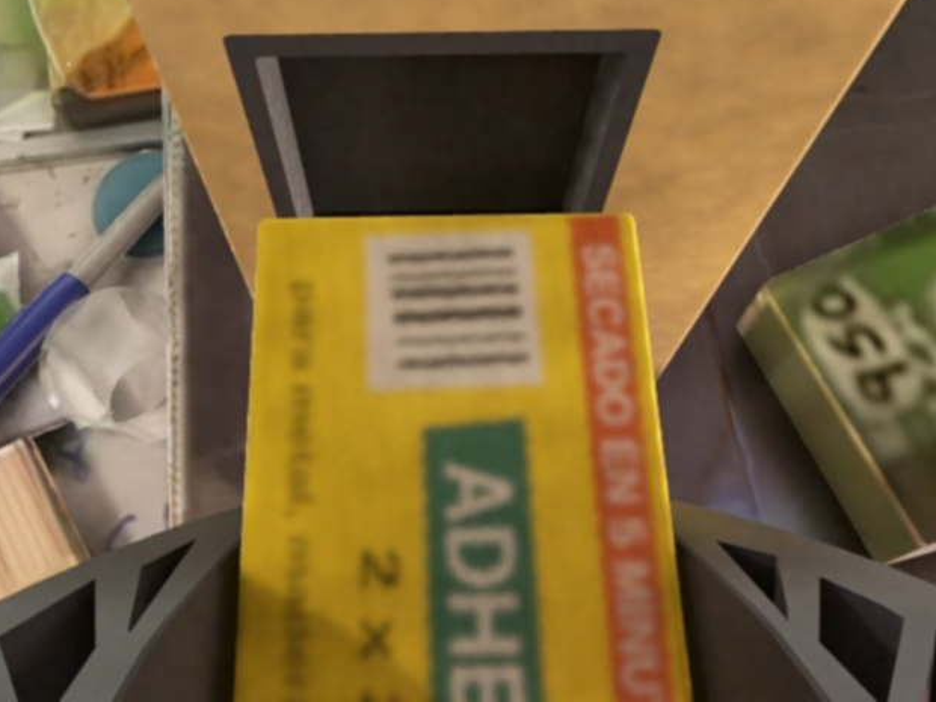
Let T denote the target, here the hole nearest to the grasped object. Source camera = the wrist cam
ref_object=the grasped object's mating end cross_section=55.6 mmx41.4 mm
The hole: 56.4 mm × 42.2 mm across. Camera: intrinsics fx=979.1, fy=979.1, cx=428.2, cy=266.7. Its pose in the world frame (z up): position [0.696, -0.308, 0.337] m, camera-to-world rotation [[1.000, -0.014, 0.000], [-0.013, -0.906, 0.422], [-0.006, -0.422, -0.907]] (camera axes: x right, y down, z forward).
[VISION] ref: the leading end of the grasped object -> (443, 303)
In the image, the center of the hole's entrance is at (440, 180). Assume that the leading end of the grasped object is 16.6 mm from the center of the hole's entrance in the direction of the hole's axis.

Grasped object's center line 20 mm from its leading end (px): (451, 449)
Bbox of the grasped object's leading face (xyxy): [257, 200, 631, 373]
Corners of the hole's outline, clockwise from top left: (254, 56), (629, 51), (566, 264), (310, 268)
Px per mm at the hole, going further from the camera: 3.6
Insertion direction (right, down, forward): [-0.01, -0.91, 0.42]
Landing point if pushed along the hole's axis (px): (441, 196)
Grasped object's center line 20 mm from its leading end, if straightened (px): (446, 448)
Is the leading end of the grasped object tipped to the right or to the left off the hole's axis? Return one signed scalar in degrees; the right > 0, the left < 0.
-2
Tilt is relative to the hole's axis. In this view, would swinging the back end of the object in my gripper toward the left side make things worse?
No
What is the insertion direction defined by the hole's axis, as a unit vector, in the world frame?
[0.00, 1.00, 0.00]
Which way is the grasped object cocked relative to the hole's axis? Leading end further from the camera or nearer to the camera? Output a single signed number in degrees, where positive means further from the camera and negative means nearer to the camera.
-1
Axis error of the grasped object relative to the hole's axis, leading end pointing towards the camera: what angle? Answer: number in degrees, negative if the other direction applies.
+1
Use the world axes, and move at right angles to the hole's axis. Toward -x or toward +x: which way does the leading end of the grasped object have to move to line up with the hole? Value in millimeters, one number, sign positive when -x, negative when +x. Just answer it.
+0.2
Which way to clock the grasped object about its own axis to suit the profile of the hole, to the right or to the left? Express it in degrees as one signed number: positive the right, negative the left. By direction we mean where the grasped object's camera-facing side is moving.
0
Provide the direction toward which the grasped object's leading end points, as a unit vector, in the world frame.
[-0.03, 1.00, 0.01]
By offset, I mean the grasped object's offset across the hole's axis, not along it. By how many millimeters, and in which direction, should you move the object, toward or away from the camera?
4.5 mm toward the camera
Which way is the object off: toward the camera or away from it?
Away from the camera, 4.5 mm.
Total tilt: 2 degrees
